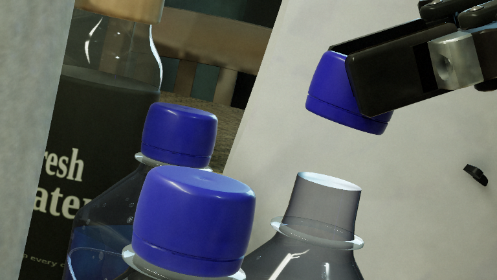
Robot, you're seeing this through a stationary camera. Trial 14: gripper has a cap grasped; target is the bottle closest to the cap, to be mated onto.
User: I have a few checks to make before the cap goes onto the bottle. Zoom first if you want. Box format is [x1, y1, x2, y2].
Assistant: [260, 50, 420, 210]
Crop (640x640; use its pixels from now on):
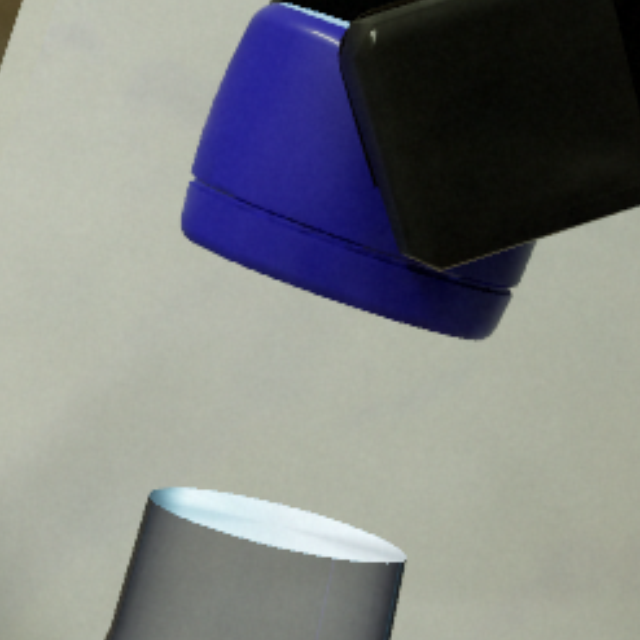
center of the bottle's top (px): (277, 523)
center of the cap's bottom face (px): (333, 285)
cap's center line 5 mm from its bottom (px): (352, 232)
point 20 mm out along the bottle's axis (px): (332, 299)

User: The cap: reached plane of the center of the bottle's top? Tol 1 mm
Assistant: no
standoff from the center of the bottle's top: 0.020 m
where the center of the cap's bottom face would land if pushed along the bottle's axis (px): (278, 509)
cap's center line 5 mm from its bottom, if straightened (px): (346, 230)

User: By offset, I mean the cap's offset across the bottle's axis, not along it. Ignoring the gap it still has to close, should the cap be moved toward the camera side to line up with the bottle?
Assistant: Yes

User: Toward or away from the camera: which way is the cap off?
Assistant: Away from the camera

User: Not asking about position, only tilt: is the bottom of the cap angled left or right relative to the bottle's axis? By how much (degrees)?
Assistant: 6.0° left

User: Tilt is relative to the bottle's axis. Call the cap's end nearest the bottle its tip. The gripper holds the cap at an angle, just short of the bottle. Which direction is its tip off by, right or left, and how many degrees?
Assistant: Left, 6.0 degrees
